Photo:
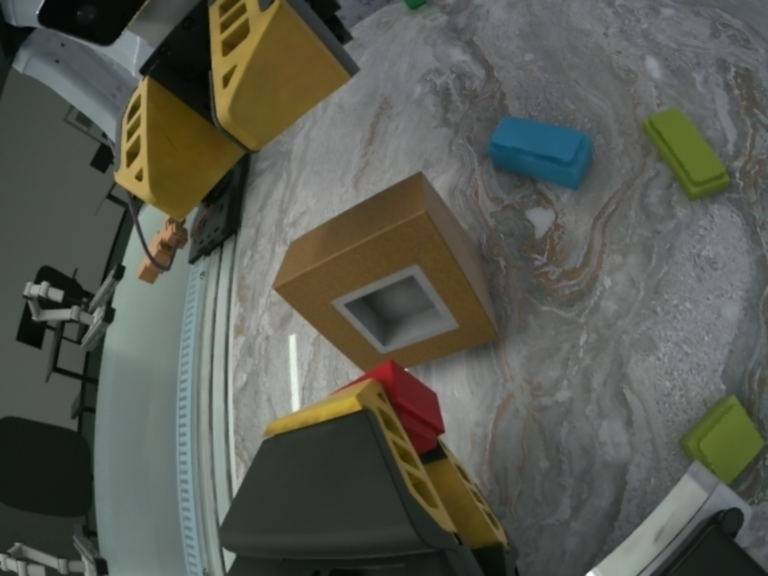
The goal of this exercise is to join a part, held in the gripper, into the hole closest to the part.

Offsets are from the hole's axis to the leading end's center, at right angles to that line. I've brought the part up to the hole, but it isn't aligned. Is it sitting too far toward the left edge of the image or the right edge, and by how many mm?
The left edge, 4 mm

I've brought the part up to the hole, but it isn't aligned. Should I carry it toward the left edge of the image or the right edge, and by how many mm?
The right edge, 4 mm

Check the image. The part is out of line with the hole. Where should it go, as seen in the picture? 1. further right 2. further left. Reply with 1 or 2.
1

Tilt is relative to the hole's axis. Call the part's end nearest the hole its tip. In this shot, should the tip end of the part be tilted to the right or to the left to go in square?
It should be tilted to the right.

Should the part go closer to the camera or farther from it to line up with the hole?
Closer

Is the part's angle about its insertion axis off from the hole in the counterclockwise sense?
Yes.

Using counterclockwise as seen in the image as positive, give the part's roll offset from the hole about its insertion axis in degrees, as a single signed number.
7

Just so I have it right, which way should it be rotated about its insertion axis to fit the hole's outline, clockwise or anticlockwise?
Clockwise

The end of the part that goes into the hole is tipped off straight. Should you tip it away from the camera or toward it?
toward

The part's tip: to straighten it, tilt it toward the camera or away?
Toward, by 6°.
